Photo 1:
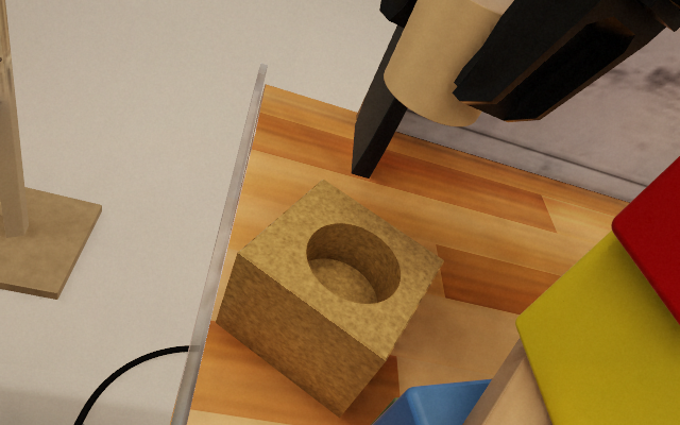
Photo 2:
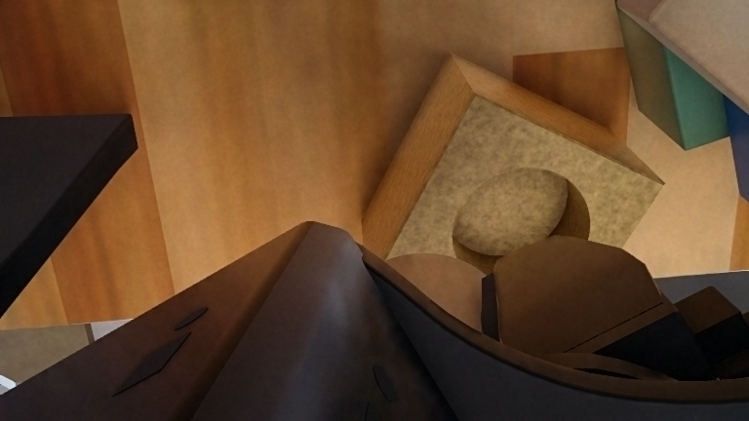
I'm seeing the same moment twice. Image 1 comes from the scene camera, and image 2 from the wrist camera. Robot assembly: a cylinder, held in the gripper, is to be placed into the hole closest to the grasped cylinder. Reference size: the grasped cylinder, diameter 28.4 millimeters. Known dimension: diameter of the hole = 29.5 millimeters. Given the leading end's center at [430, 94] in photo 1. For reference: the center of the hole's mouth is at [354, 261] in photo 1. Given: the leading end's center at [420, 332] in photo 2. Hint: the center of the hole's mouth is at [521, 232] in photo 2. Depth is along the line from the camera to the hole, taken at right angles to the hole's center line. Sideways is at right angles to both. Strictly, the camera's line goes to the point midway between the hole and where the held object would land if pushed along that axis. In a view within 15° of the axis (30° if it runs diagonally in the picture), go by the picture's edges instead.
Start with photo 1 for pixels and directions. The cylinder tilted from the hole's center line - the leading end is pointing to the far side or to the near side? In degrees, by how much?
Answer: Near side, 0.5 degrees
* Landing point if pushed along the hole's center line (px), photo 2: [398, 216]
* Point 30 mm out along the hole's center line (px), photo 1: [396, 188]
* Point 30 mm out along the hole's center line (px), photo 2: [558, 304]
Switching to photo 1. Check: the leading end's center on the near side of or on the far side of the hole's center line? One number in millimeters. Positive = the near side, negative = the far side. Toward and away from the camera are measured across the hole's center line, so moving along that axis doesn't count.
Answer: -26.3
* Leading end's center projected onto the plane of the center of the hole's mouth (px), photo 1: [370, 205]
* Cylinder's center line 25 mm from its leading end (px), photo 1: [478, 8]
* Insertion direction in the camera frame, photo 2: [-0.05, -0.41, 0.91]
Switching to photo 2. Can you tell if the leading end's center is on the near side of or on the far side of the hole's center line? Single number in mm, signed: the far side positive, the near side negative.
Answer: -13.0
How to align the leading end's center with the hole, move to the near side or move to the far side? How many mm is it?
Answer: Far side, 13.0 mm
